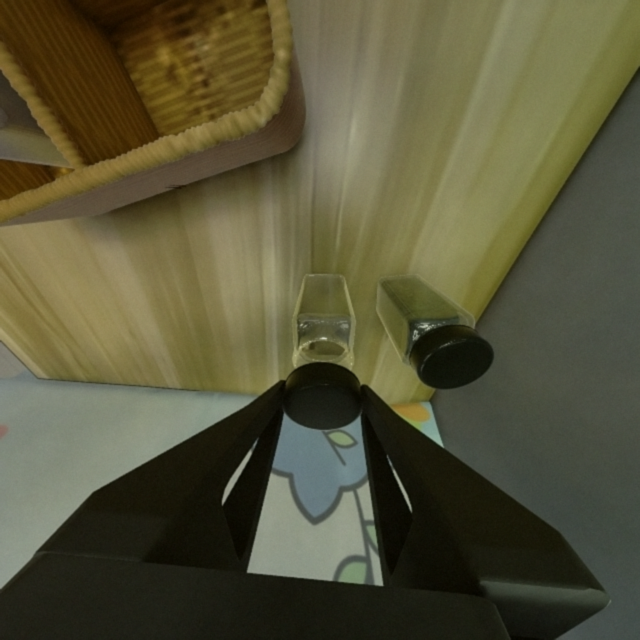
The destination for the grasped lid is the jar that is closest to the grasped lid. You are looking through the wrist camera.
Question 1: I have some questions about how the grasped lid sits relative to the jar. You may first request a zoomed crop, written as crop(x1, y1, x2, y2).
crop(260, 310, 390, 440)
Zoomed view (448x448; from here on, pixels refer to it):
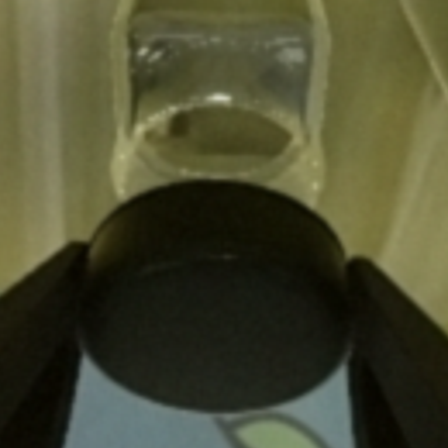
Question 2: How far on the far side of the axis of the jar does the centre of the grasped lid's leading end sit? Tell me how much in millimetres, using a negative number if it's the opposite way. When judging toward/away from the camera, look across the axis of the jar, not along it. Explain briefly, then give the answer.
Leading end at (216, 270), jar at (217, 180)
Gap along the axis ≈ 11.2 mm
Pushed straight on, it lands at (216, 219)
Its miss has a component of 39.7 px further from the camera
Scale that way ≈ 4.02 px/mm
Offset = 39.7 / 4.02 = 9.9 mm
Answer: 9.9
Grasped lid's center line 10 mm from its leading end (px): (214, 324)
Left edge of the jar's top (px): (109, 178)
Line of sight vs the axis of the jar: 44 degrees
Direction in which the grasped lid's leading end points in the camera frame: [0.04, -0.54, 0.84]
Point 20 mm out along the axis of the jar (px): (216, 275)
